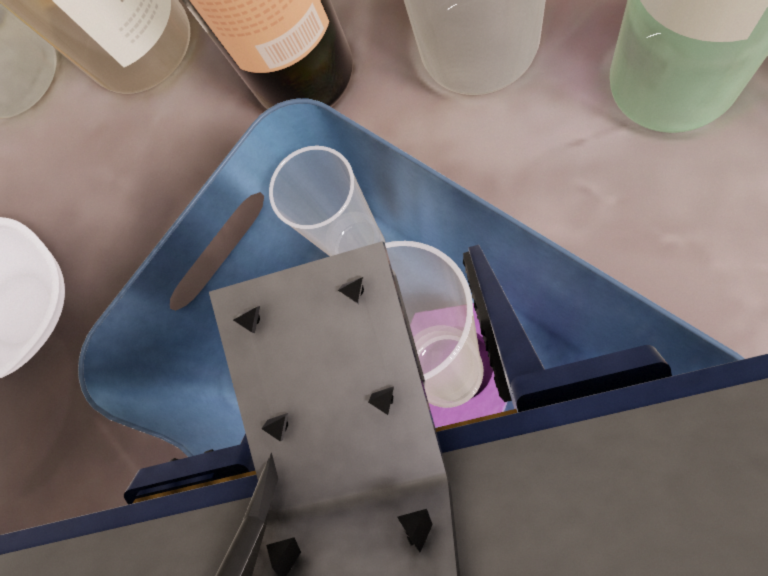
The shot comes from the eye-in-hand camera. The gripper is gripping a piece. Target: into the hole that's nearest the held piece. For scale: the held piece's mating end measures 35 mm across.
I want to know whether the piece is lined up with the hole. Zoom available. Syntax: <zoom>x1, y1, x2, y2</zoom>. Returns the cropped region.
<zoom>370, 250, 560, 440</zoom>
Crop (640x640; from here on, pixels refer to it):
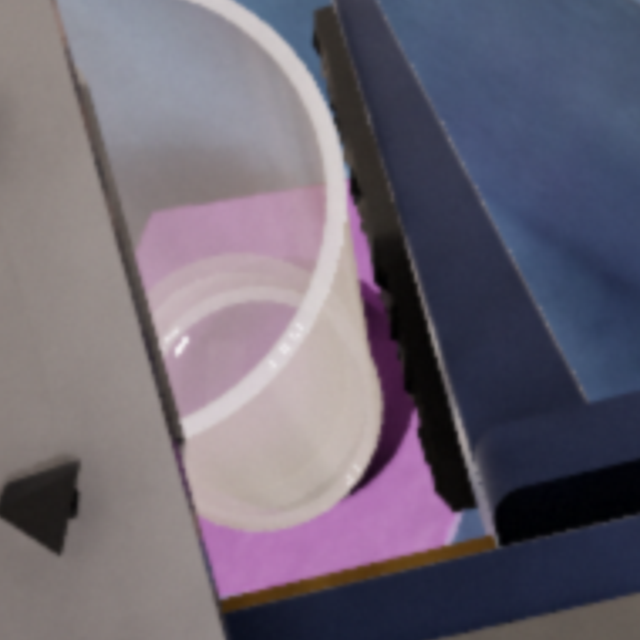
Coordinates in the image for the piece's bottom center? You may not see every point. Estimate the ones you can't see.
(259, 407)
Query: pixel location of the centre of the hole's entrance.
(287, 381)
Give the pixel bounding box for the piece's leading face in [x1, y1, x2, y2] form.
[139, 288, 382, 531]
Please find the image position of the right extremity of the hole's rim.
(416, 378)
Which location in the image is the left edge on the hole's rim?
(162, 384)
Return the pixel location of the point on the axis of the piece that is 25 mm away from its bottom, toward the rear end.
(230, 373)
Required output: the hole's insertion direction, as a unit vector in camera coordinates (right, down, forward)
[0.21, 0.24, 0.95]
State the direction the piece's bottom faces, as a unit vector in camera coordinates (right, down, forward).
[0.25, 0.31, 0.92]
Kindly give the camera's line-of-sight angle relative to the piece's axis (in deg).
13°
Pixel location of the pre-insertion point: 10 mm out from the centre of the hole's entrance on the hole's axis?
(281, 373)
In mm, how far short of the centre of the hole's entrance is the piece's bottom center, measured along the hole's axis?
Can't tell exactly from nearly end-on: probably 0 to 27 mm. A look from the side would help.
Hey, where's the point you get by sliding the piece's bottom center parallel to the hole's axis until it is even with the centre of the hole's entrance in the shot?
(261, 410)
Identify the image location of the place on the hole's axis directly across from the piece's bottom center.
(285, 378)
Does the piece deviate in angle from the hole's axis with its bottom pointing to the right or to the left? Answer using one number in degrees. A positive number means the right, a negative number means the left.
2
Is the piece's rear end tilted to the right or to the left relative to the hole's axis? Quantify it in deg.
Left, 2°
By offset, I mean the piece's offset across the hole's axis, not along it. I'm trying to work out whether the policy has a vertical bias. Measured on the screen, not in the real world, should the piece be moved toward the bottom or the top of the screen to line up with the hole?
Top
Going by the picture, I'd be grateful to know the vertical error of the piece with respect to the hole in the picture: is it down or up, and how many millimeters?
Down, 4 mm
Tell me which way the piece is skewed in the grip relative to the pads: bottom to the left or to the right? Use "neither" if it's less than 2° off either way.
neither
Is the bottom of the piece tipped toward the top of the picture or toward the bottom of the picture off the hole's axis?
Down
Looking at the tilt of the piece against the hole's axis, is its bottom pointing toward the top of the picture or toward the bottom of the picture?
Down
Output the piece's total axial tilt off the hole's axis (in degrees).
5°
